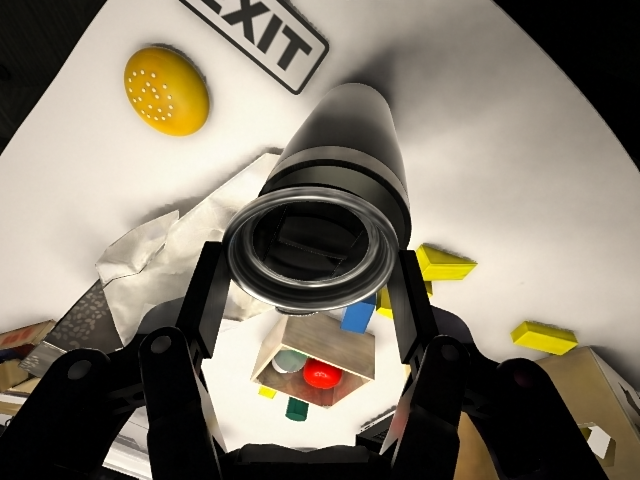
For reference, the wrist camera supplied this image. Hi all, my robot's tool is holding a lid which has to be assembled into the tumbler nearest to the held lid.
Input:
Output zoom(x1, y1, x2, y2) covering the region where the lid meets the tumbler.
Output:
zoom(140, 20, 490, 370)
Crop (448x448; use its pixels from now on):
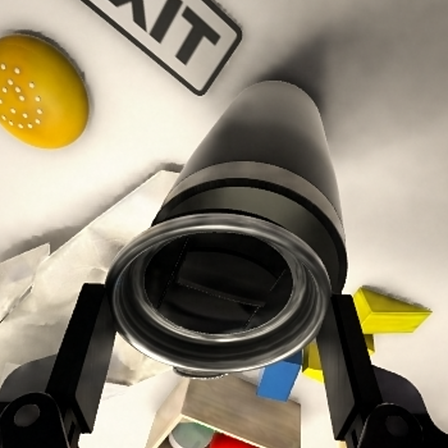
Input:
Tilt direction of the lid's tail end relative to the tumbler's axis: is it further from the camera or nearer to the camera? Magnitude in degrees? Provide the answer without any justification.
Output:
further, 3°
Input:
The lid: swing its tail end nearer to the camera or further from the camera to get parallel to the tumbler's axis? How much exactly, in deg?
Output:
nearer, 3°
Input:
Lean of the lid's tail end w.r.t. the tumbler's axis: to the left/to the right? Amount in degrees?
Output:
right, 9°
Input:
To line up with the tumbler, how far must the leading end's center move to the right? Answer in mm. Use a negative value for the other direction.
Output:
7.0
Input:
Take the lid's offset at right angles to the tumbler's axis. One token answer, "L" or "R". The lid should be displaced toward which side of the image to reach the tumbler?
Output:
R
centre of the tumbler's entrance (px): (243, 271)
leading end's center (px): (218, 285)
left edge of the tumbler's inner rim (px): (152, 250)
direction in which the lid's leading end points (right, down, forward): [0.00, -0.71, 0.71]
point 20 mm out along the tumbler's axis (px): (234, 311)
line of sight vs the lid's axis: 46°
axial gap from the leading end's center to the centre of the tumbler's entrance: 9.3 mm
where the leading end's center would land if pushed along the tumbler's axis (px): (223, 268)
